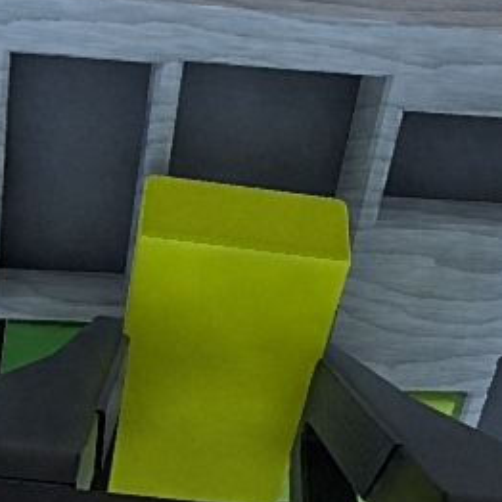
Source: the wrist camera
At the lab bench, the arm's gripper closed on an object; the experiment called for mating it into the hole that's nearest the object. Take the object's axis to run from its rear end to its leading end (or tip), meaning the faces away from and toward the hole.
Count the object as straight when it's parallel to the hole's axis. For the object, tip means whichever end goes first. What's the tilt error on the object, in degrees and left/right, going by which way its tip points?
8.4° right
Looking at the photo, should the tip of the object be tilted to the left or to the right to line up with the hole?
To the left.
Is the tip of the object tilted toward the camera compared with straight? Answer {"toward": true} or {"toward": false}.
{"toward": true}
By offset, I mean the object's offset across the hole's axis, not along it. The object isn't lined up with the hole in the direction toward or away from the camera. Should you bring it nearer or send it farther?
Nearer
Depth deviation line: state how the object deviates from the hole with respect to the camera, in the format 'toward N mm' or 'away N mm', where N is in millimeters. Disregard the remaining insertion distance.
away 5.1 mm
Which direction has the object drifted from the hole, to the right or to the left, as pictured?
It has drifted to the left.
